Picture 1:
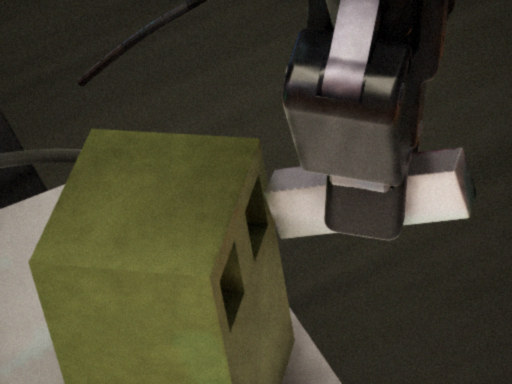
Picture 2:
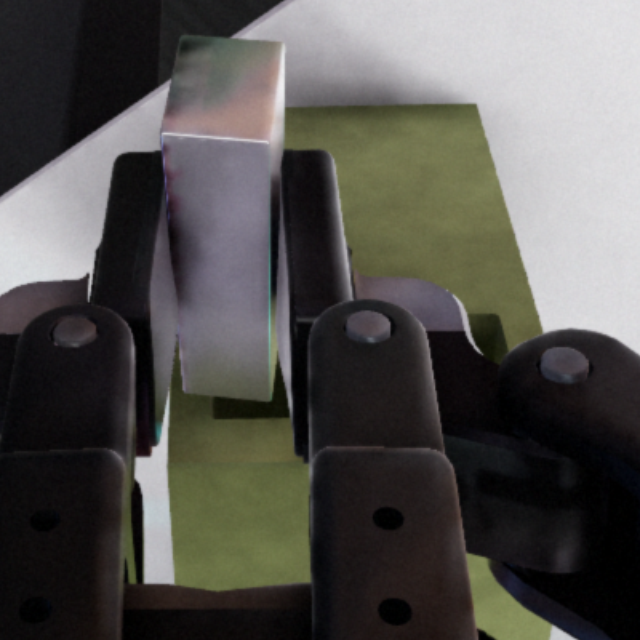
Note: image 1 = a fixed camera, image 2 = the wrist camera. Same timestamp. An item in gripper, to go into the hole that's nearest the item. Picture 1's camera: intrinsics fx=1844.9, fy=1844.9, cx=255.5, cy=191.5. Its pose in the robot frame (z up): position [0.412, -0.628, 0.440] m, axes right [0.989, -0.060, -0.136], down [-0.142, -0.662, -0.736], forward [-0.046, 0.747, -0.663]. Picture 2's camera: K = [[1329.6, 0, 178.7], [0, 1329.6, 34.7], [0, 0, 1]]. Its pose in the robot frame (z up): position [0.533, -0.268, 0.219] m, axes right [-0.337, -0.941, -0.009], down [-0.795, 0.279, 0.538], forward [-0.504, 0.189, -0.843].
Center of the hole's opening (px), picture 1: [256, 218]
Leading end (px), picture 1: [276, 204]
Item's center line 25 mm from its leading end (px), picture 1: [356, 195]
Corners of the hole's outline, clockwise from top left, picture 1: [258, 173], [267, 224], [254, 263], [244, 211]
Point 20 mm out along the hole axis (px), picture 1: [322, 222]
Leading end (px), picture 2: [234, 349]
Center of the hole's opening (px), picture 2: [265, 365]
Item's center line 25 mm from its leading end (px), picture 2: [229, 251]
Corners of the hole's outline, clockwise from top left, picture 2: [209, 317], [316, 316], [326, 417], [210, 419]
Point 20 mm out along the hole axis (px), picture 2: [264, 266]
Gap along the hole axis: 5.2 mm
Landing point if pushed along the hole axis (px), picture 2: [234, 374]
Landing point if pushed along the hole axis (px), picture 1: [259, 203]

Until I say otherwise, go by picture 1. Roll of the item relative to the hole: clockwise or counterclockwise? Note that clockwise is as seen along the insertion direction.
Clockwise

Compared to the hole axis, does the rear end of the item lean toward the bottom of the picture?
No

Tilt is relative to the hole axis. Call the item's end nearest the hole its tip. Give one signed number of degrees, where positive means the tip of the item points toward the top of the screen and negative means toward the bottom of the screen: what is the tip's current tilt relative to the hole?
-10

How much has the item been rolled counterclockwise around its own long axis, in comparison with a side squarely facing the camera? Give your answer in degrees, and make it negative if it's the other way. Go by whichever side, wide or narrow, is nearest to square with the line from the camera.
+31

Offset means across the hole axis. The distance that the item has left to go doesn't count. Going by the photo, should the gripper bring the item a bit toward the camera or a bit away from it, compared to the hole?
A bit toward the camera, 2.2 mm.

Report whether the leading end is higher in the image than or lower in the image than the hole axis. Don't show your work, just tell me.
Higher

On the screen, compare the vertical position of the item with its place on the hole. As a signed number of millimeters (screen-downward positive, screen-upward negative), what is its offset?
-4.4 mm

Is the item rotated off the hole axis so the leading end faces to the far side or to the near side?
Far side

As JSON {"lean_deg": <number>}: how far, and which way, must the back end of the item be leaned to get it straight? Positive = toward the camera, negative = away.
{"lean_deg": -9}

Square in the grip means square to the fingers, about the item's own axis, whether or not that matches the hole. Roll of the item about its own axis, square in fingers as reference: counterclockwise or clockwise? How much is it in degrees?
8 deg clockwise

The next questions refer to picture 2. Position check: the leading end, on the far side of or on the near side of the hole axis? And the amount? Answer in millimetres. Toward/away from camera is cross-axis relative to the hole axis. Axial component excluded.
1.8 mm to the near side

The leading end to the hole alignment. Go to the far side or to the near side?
Far side
